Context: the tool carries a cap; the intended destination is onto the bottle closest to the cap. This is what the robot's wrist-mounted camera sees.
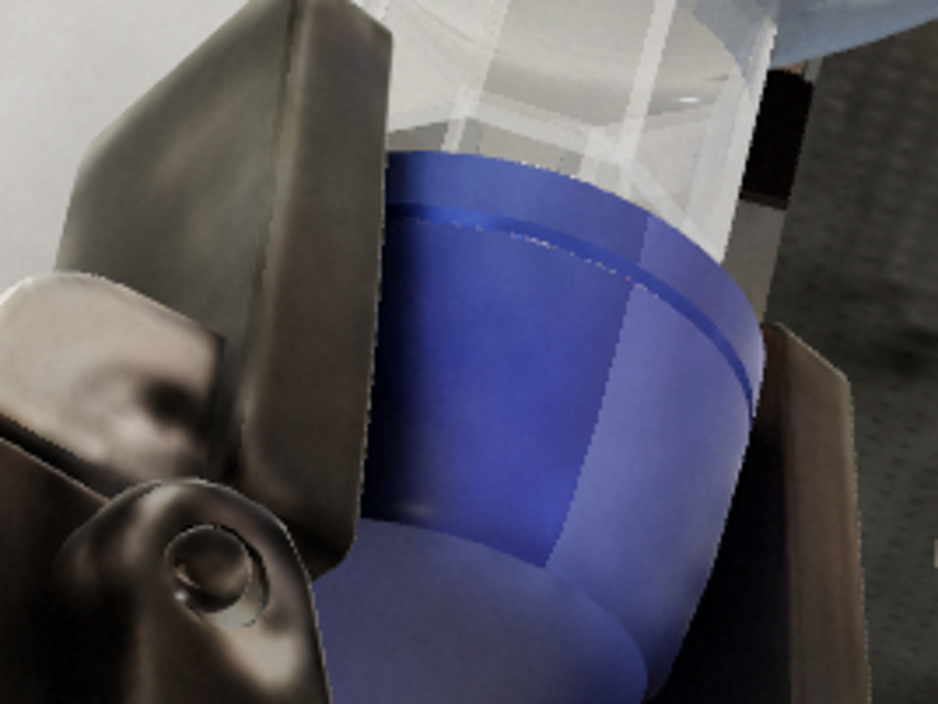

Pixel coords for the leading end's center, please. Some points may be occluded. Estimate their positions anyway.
(496, 307)
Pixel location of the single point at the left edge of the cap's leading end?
(232, 238)
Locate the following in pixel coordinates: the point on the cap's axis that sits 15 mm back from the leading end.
(439, 532)
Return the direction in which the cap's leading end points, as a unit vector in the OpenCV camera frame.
[0.20, -0.77, 0.60]
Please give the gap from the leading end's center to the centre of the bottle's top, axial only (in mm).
4.8 mm
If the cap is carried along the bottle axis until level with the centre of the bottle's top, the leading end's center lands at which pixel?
(515, 240)
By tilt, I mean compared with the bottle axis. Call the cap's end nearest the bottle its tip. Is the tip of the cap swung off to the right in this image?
No.
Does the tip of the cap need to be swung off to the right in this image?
Yes.
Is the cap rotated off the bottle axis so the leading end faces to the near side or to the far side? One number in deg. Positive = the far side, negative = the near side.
+3
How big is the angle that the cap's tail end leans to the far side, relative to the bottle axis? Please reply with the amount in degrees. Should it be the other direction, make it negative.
-3
